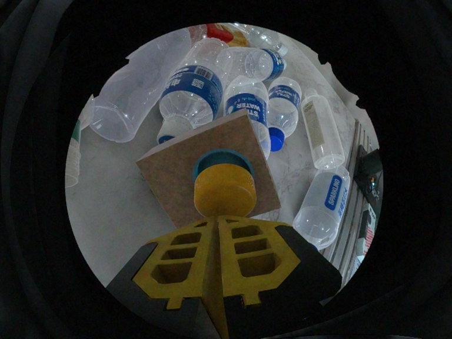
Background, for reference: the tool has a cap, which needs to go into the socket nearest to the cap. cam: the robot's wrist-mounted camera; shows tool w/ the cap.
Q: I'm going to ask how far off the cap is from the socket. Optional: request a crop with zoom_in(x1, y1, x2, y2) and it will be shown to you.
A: zoom_in(170, 100, 310, 240)
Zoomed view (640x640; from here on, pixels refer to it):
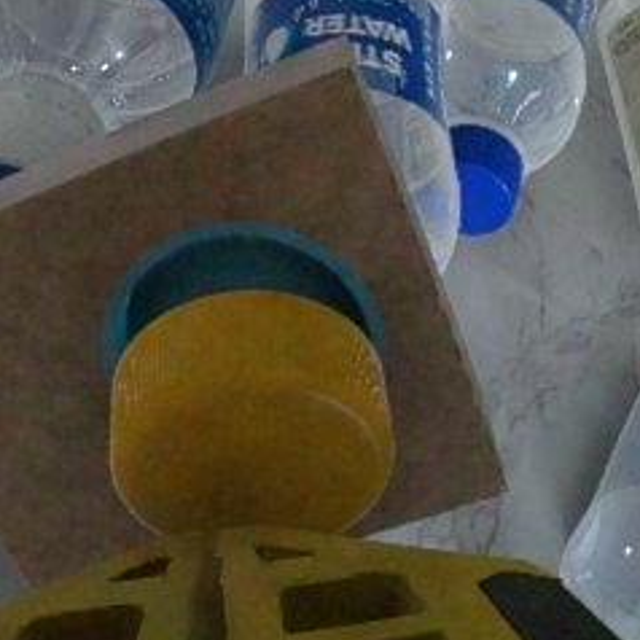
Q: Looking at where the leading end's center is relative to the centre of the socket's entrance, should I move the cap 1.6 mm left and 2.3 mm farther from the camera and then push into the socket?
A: Not yet. Tilt the cap's tail end 10° left and 13° closer to the camera, pivoting on its leading end. Then make that move, and push it straight in.
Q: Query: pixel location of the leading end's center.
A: [248, 397]
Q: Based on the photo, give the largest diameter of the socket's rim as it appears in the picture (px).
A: 259 px
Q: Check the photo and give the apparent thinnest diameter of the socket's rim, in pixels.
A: 230 px
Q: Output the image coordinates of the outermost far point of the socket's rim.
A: [222, 465]
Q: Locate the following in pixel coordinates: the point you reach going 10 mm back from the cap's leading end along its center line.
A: [252, 463]
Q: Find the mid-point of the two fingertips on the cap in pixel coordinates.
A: [224, 553]
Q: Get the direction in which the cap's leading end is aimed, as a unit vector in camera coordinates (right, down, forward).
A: [-0.05, -0.63, 0.78]
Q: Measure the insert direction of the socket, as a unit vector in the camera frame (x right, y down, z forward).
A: [0.08, -0.41, 0.91]
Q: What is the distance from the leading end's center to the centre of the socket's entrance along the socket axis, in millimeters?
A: 13.6 mm
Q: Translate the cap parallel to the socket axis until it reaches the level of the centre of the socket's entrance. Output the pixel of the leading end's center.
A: [257, 344]
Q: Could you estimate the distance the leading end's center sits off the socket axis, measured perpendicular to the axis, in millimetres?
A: 2.8 mm
